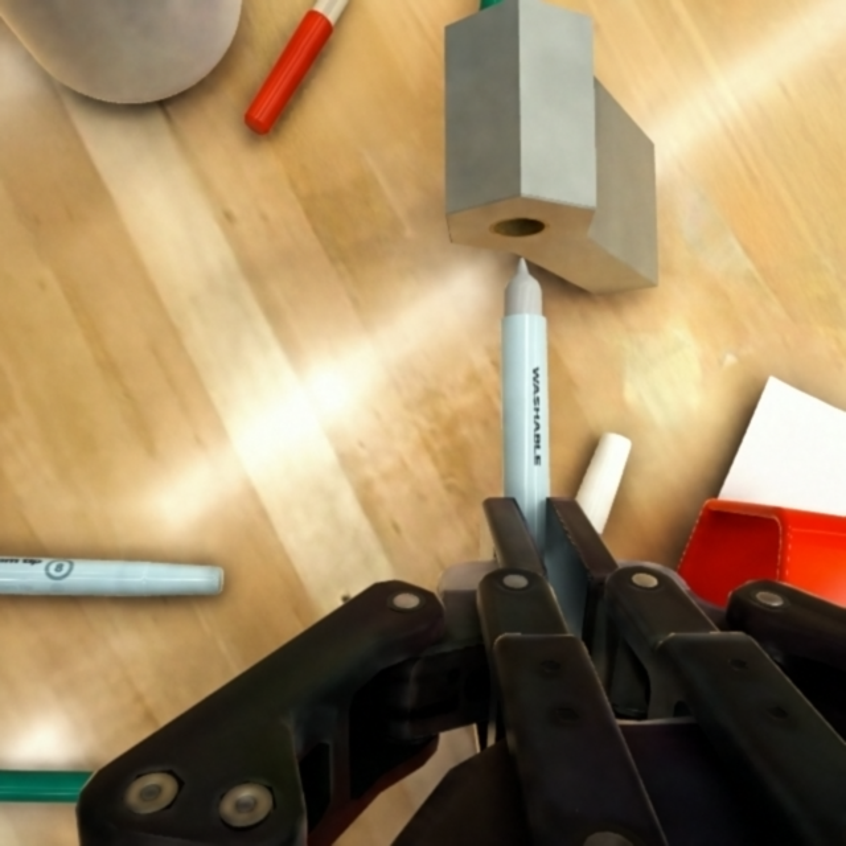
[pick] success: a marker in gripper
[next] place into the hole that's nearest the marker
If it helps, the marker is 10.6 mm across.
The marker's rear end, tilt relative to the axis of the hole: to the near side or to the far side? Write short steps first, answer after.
If it were straight, the marker would be seen about 72° from end-on
It's seen about 70° from end-on
Its rear end leans 72 - 70 = 2° to the near side, so its leading end points to the far side
Answer: Near side
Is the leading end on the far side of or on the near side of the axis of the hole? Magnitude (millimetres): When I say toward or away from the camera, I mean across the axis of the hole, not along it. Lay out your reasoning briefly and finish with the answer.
Leading end at (521, 258), hole at (519, 227)
Gap along the axis ≈ 8.8 mm
Pushed straight in, it lands at (521, 221)
Its miss has a component of 6.1 px to the near side
Scale that way ≈ 1.49 px/mm
Offset = 6.1 / 1.49 = 4.1 mm
Answer: 4.1 mm to the near side
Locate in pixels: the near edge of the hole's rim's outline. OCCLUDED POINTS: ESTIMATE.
(519, 218)
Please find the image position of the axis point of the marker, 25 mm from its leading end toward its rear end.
(523, 363)
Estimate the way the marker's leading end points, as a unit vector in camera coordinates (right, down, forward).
[0.00, -0.99, 0.13]
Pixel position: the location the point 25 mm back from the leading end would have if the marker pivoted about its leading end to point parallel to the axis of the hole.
(523, 364)
